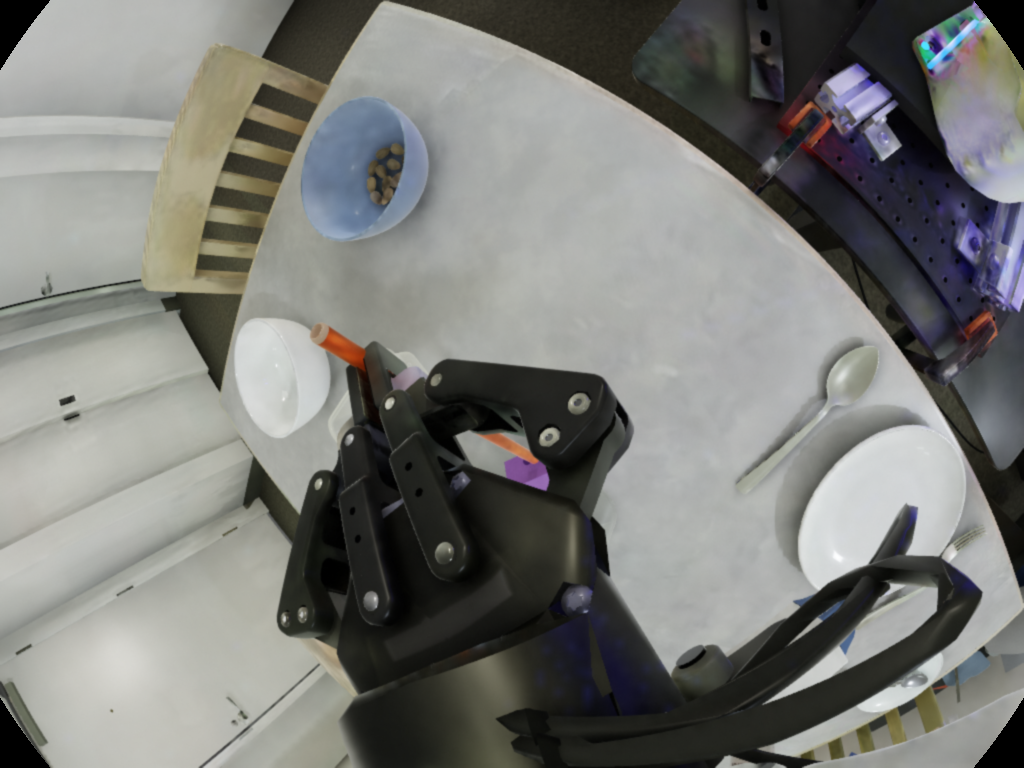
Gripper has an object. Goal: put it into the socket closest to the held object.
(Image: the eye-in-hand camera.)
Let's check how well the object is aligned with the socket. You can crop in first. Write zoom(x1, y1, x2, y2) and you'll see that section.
zoom(490, 420, 590, 520)
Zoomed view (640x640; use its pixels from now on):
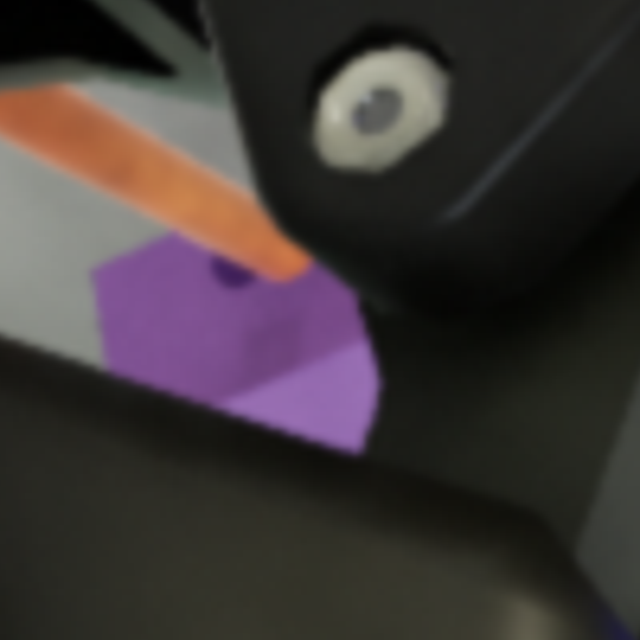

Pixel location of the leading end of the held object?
(283, 250)

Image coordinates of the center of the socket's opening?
(239, 256)

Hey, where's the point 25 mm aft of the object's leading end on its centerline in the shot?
(212, 210)

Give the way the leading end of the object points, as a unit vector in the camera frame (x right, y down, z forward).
[0.39, 0.35, 0.85]

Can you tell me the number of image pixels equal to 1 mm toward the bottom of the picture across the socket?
7.4

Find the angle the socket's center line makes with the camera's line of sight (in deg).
40

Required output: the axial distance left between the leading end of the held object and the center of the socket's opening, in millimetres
11

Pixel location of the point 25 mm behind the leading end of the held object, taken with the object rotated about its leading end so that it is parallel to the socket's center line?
(171, 183)

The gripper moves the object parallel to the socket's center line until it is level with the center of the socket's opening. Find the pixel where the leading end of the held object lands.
(328, 276)

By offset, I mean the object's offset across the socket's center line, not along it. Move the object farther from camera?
Yes

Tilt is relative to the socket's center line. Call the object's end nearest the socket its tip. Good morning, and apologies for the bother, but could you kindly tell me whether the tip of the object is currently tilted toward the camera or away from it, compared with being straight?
Away

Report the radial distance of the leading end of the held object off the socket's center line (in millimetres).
15
